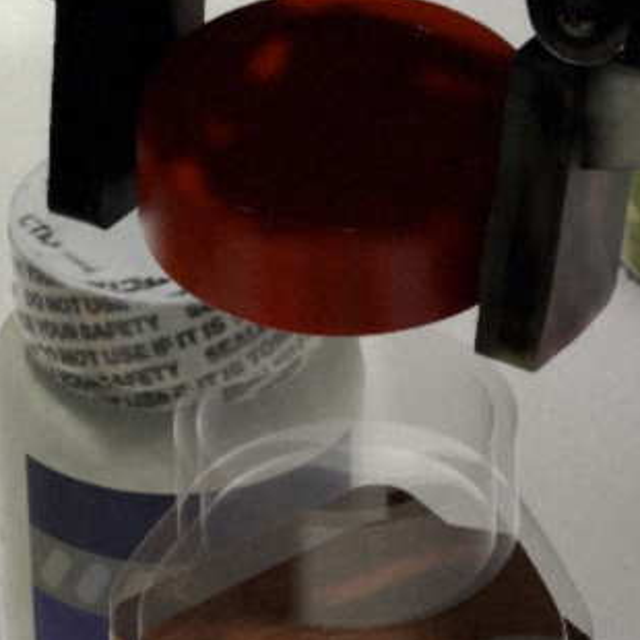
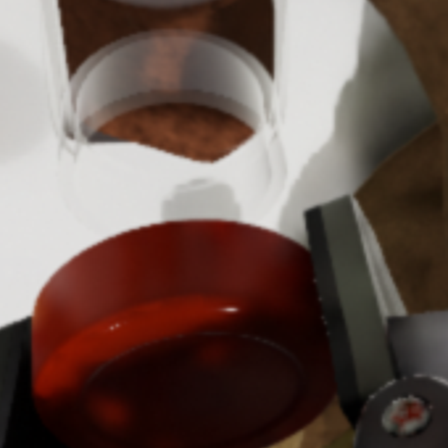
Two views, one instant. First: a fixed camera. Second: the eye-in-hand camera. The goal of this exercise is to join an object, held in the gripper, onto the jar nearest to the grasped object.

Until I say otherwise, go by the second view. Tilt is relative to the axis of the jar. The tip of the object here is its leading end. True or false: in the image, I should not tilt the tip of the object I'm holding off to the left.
True
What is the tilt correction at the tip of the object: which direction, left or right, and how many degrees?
Right, 3°
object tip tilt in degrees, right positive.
-3
